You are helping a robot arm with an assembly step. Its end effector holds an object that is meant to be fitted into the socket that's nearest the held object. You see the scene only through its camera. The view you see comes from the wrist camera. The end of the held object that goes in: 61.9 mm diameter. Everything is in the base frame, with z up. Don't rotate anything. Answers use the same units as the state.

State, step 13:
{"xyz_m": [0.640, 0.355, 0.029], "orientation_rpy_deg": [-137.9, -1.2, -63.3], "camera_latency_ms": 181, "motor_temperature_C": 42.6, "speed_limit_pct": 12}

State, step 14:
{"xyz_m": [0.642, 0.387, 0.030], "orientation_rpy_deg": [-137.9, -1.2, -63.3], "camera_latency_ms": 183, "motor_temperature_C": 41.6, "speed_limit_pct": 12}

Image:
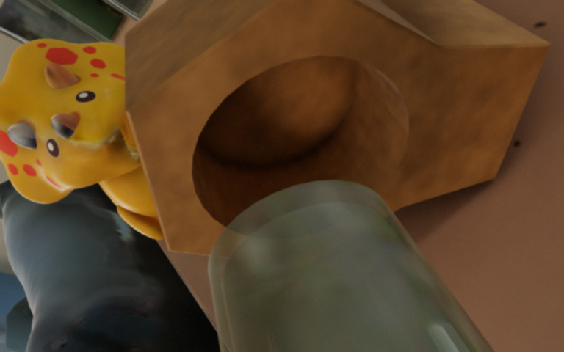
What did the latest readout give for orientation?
[-137.9, -1.2, -63.3]
